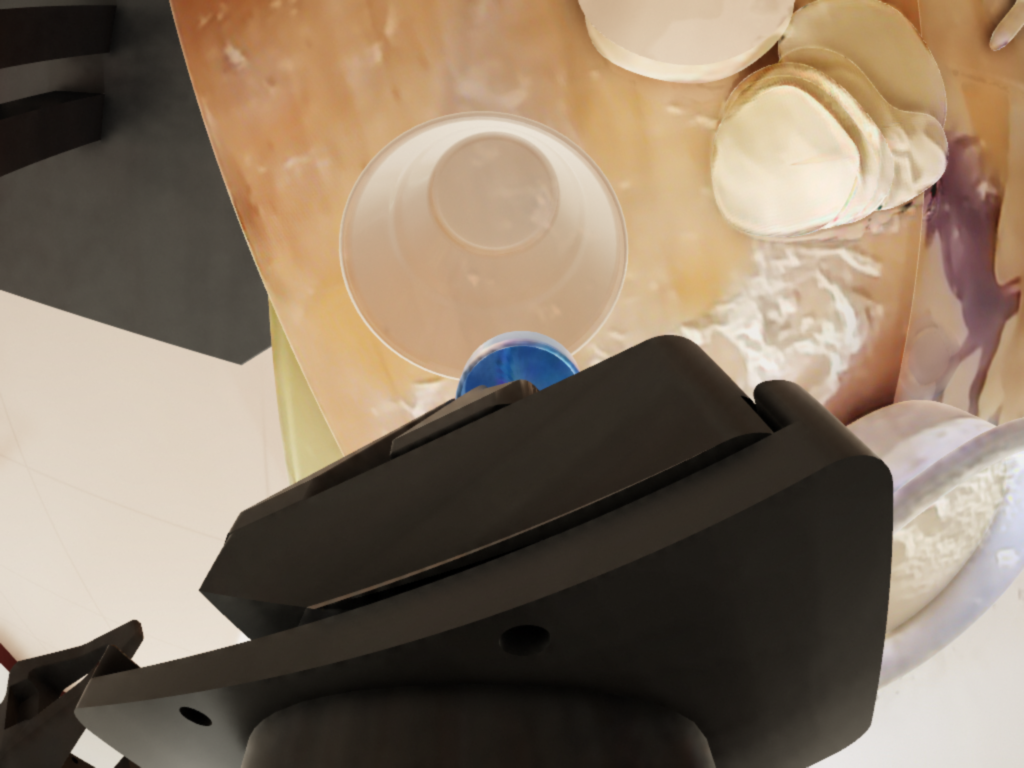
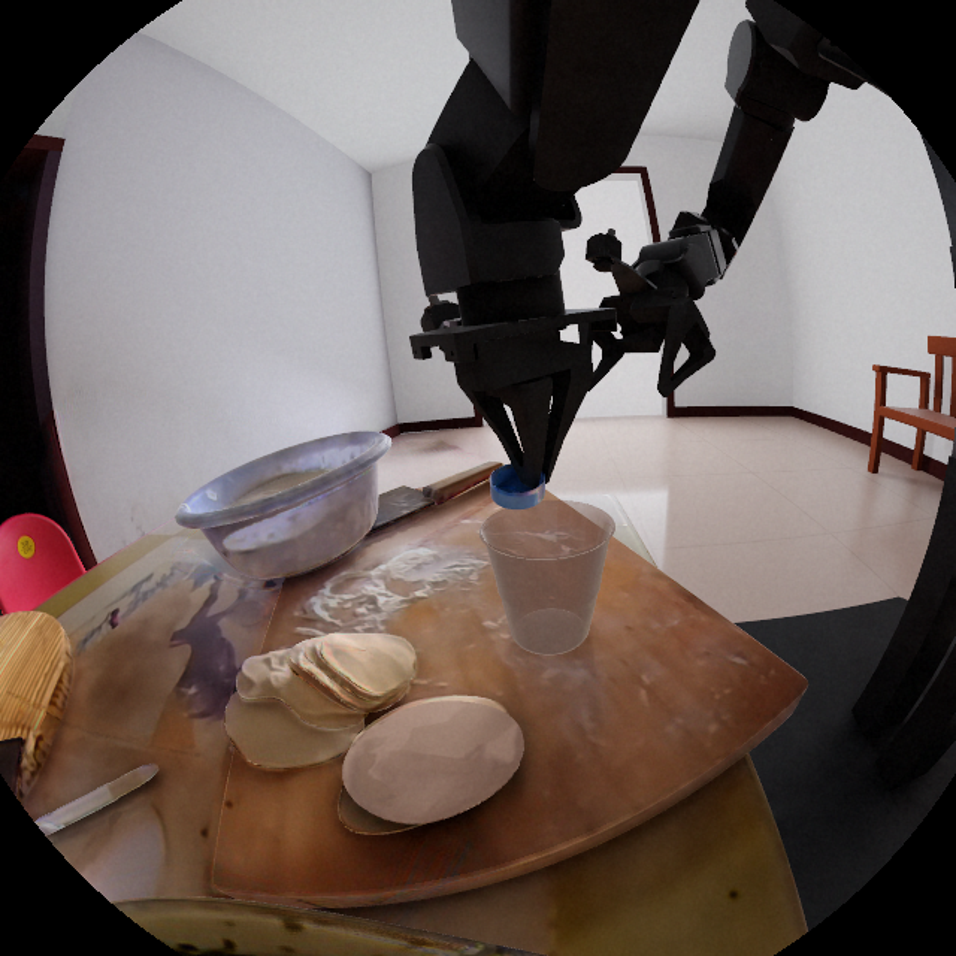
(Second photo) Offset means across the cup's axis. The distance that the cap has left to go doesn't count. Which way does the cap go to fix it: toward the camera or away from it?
Toward the camera, 32.8 mm.

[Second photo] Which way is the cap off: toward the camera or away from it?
Away from the camera, 32.8 mm.

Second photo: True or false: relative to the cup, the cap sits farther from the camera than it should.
True

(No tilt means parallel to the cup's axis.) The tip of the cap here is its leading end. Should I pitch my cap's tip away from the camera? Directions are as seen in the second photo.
No.

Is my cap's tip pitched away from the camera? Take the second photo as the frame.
Yes.

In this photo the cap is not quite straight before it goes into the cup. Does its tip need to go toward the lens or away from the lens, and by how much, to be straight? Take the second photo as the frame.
Toward the lens, 15.6°

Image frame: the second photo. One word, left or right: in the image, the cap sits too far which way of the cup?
left

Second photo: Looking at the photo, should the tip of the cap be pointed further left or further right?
It should be pointed further right.

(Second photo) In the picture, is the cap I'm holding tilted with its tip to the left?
Yes

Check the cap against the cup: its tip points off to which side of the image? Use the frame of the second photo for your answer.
Left
